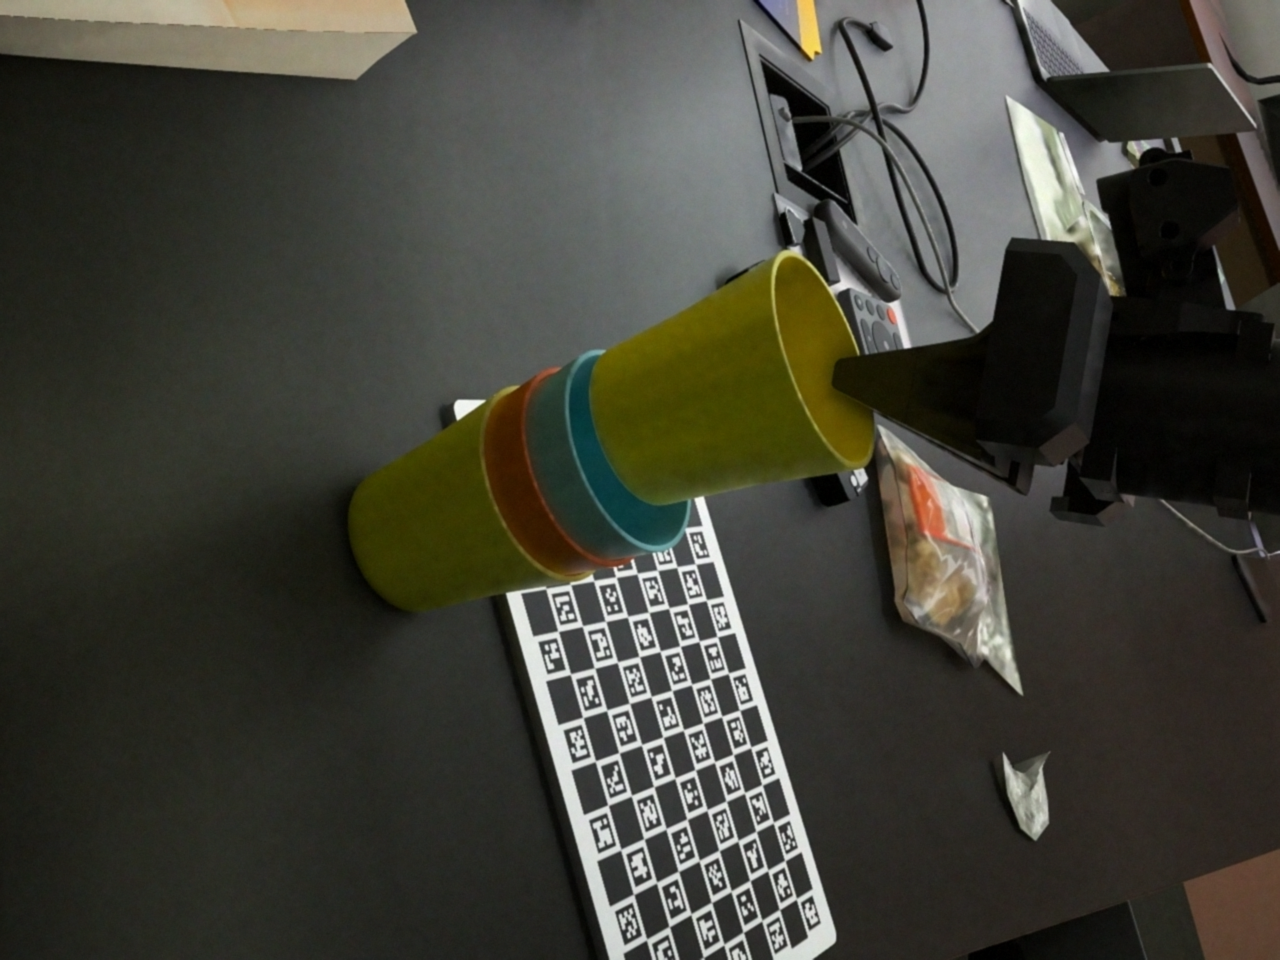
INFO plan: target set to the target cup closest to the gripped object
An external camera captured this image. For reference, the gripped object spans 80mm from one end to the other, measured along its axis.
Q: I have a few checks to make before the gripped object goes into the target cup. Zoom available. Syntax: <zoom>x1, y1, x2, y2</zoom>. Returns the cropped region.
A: <zoom>450, 160, 870, 580</zoom>
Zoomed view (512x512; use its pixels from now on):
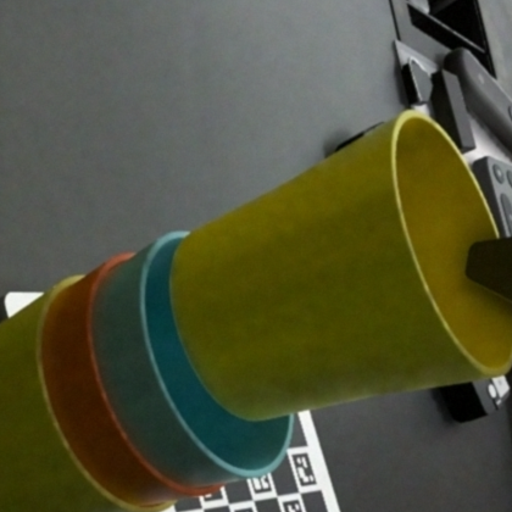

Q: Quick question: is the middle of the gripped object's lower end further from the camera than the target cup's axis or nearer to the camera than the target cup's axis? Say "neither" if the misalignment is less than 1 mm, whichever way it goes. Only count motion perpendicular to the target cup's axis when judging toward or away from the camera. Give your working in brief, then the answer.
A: Leading end at (217, 329), target cup at (220, 352)
Gap along the axis ≈ 3.2 mm
Pushed straight in, it lands at (209, 333)
Its miss has a component of 3.3 px nearer to the camera
Scale that way ≈ 1.64 px/mm
Offset = 3.3 / 1.64 = 2.0 mm
Final answer: nearer

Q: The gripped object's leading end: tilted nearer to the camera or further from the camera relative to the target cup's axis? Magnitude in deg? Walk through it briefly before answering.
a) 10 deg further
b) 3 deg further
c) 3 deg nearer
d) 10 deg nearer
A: If it were straight, the gripped object would be seen about 61° from end-on
It's seen about 64° from end-on
Its back end leans 64 - 61 = 3° further from the camera, so its leading end points nearer to the camera
Final answer: c

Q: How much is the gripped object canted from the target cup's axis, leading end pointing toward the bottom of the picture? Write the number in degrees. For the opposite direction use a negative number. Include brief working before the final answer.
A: Leading end at (217, 329)
50 mm back along its center line: (364, 277)
If it were straight, that would be at (358, 272)
The difference has a component of 6.5 px toward the bottom of the picture
At about 3.48 px/mm, that's 6.5 / 3.48 = 1.9 mm
Its back end leans asin(1.9 / 50) = 2° that way, so its leading end points toward the top of the picture
Final answer: -2

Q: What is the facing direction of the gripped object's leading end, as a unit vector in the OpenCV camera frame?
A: [-0.85, 0.29, 0.44]
